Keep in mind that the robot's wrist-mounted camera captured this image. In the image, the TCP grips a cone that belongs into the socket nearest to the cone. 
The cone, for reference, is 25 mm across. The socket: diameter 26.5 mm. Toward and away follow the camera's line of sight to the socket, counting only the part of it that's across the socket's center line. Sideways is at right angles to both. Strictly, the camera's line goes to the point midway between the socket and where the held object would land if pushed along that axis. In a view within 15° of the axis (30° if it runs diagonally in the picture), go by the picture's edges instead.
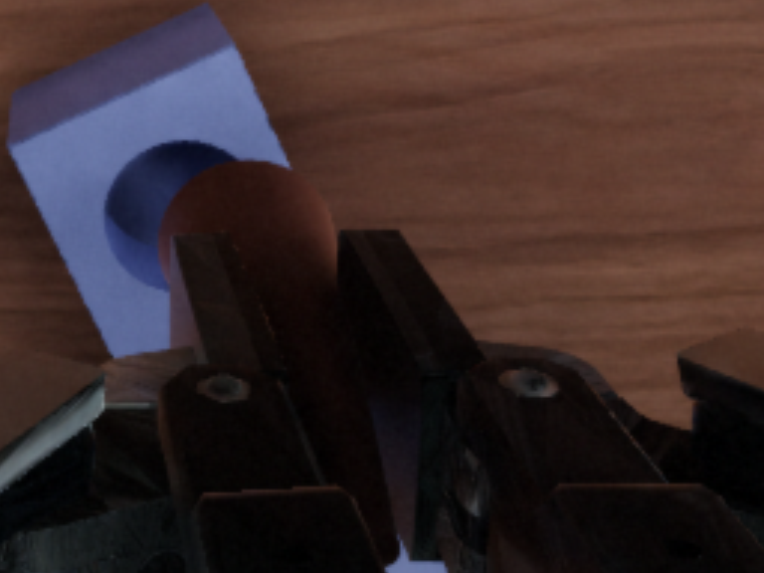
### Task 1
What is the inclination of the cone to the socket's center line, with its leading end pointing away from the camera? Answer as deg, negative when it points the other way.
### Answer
-1
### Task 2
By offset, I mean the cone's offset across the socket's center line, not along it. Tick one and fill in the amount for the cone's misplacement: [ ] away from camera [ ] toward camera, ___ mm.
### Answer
Toward camera, 5 mm
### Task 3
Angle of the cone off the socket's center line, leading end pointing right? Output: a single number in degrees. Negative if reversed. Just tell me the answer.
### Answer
-1
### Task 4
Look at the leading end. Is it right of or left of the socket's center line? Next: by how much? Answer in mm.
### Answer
Right, 8 mm
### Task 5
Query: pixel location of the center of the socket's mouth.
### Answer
(183, 217)
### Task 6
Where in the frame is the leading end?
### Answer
(245, 243)
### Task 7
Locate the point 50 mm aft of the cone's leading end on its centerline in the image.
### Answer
(320, 413)
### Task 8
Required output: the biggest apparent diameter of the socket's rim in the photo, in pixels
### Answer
161 px
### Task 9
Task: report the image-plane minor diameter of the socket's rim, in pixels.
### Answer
151 px
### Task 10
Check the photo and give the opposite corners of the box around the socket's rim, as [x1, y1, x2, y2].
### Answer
[104, 141, 263, 292]
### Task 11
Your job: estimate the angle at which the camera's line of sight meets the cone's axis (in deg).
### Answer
23°
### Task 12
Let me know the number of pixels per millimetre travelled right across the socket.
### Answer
6.1
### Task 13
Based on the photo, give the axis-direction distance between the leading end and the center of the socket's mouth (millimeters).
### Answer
32 mm
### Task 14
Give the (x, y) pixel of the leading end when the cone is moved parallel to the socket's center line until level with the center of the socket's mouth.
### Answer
(217, 175)
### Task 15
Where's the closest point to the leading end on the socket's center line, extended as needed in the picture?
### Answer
(205, 291)
